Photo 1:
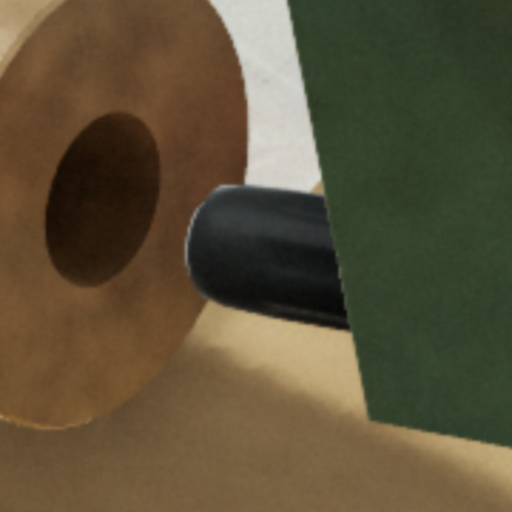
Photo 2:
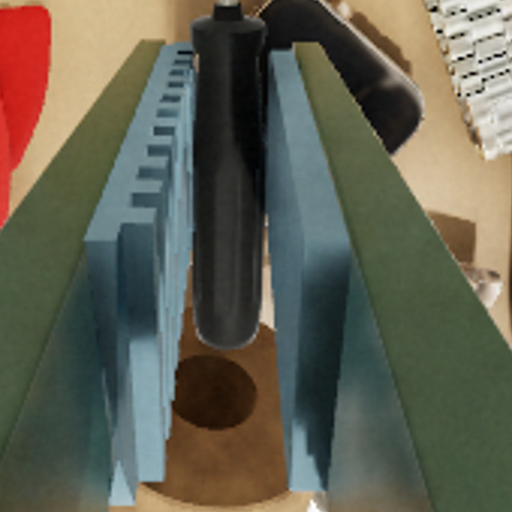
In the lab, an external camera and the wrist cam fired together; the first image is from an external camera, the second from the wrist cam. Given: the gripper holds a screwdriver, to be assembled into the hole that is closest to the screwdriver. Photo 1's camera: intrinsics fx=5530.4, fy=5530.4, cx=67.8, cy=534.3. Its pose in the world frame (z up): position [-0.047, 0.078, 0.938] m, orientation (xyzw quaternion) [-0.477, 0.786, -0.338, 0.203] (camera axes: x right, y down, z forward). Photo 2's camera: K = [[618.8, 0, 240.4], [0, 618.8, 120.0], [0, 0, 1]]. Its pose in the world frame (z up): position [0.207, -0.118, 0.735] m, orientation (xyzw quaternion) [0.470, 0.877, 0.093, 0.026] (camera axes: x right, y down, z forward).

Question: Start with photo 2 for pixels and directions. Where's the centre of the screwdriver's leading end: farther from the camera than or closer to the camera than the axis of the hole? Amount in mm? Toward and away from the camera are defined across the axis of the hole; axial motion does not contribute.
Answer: 0.5 mm farther
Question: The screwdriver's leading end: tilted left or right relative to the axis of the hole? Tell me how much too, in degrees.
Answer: 9.7° right
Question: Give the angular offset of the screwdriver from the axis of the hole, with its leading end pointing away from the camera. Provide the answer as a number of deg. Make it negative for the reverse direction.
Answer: +1.4
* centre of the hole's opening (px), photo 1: (103, 200)
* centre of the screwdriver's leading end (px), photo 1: (206, 240)
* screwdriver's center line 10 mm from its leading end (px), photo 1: (316, 259)
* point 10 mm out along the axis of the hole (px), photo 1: (199, 229)
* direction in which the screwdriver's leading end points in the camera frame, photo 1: [-0.86, -0.17, 0.48]
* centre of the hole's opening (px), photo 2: (211, 389)
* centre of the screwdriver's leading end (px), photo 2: (227, 333)
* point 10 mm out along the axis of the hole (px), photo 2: (222, 340)
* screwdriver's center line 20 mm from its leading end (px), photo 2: (227, 219)
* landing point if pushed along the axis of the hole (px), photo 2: (215, 388)
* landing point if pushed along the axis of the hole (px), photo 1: (99, 207)
